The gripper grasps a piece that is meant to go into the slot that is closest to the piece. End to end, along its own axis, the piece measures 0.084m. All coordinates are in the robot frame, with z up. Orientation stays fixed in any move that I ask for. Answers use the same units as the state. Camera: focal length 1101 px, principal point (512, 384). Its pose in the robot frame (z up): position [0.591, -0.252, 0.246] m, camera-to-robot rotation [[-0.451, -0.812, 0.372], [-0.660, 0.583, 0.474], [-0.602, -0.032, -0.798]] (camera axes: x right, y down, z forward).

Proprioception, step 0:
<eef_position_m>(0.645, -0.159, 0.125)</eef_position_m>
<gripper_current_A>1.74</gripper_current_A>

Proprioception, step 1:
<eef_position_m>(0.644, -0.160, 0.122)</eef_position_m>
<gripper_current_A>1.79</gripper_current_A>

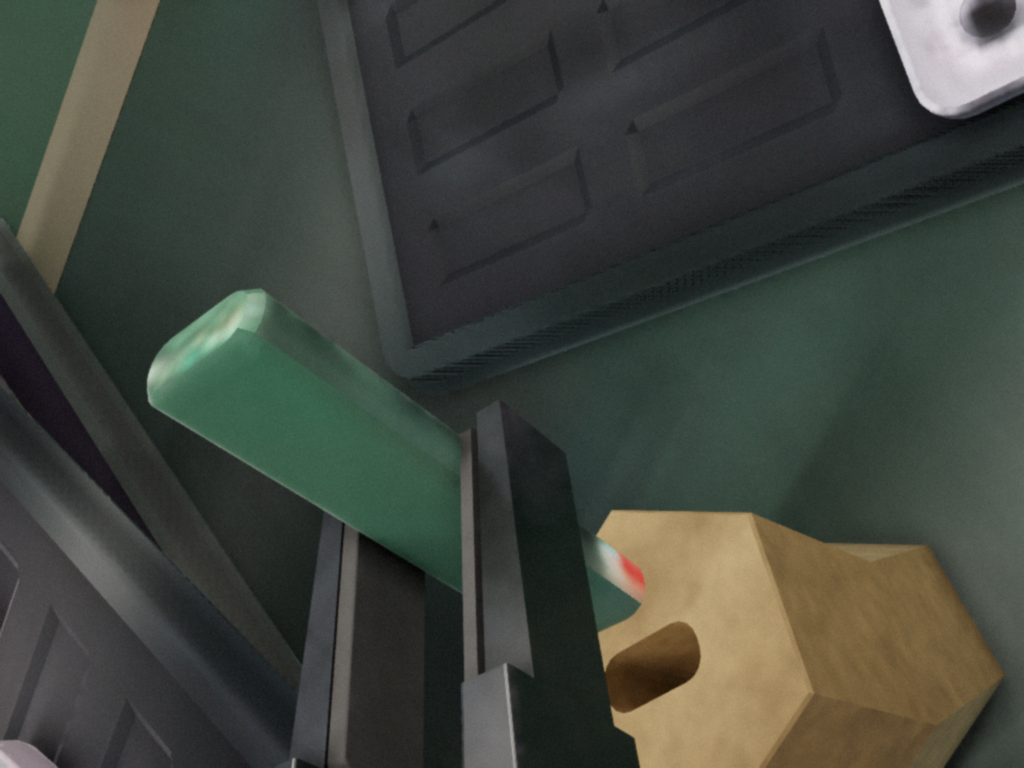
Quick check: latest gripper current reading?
1.79 A

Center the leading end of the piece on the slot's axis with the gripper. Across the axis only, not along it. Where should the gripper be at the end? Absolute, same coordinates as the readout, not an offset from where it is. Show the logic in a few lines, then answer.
Now at (0.644, -0.160, 0.122)
Move by (-0.005, 0.004, 0.002)
x: 0.644 - 0.005 = 0.639
y: -0.160 + 0.004 = -0.156
z: 0.122 + 0.002 = 0.124
Answer: (0.639, -0.156, 0.124)
